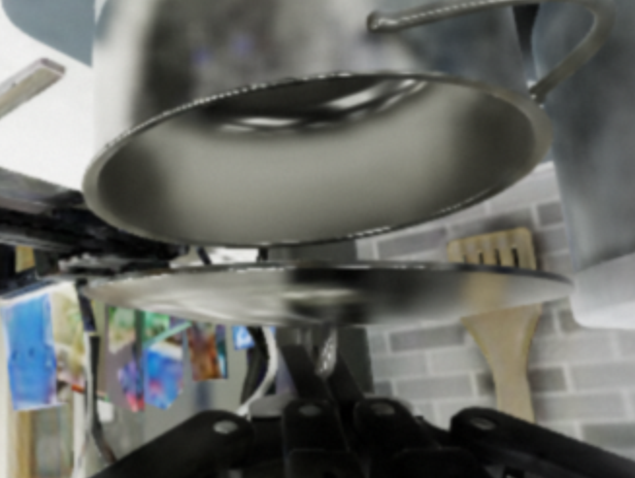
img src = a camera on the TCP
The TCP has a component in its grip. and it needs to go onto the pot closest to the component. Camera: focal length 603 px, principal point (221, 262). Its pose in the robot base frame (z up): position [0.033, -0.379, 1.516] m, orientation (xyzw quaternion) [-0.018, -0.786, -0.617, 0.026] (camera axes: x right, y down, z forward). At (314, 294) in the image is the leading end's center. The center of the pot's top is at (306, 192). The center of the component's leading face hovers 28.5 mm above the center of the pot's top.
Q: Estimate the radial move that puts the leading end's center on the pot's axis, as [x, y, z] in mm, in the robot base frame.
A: [-0.7, -0.6, 0.0]
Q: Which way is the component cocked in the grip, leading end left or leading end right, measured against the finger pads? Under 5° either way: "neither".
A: neither
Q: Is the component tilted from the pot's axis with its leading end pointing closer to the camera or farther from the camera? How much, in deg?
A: 4° closer
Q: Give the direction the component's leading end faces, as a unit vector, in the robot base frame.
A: [-0.07, -0.09, -0.99]
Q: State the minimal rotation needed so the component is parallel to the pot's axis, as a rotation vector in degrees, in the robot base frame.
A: [5, -4, 0]
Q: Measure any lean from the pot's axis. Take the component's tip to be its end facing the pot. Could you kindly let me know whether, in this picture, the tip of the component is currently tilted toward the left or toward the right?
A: The tip is tilted toward the right.
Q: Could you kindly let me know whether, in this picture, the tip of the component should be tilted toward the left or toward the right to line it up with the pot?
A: The tip should be tilted toward the left.
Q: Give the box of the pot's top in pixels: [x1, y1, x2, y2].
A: [82, 74, 549, 250]
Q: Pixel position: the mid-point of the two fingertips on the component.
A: (306, 377)
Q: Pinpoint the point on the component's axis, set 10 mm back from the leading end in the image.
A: (315, 332)
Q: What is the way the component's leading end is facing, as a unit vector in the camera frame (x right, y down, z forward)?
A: [0.01, -0.99, 0.15]
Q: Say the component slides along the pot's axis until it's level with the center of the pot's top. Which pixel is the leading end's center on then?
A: (304, 193)
